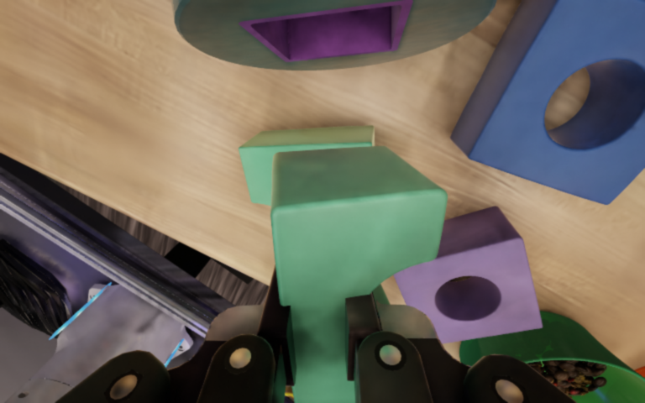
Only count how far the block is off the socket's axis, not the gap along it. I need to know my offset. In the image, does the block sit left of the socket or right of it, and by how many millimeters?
Right of it, 2 mm
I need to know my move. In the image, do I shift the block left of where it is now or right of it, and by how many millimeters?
Left of it, 2 mm
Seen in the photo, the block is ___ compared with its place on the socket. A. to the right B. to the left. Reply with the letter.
A
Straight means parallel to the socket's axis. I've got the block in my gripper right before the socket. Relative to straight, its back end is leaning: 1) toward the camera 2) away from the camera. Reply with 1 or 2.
2
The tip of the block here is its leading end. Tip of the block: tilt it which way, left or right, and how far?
2° to the left
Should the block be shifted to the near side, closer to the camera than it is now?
No
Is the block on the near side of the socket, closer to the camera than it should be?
Yes
